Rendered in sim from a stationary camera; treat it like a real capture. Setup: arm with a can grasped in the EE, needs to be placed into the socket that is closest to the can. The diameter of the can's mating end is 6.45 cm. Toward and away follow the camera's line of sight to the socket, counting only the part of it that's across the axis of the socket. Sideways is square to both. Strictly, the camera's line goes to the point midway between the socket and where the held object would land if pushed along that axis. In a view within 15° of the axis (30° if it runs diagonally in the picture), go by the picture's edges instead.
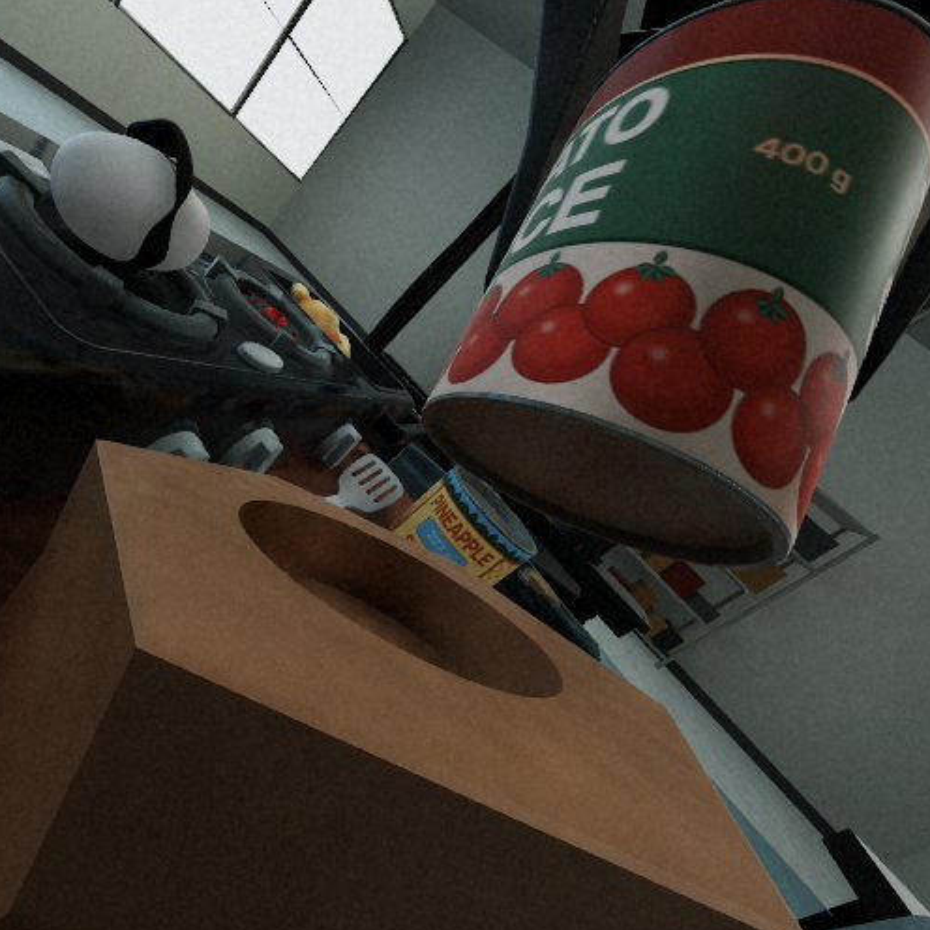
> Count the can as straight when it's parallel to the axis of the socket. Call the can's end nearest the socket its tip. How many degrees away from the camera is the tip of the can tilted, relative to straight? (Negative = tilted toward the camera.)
-11.4°
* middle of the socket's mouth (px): (393, 578)
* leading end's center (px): (569, 486)
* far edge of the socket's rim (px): (419, 559)
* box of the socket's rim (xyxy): [238, 500, 563, 697]
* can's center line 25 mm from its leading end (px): (619, 379)
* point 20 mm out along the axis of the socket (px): (438, 489)
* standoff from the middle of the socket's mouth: 31.7 mm
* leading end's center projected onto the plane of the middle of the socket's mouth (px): (495, 629)
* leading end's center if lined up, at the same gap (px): (465, 436)
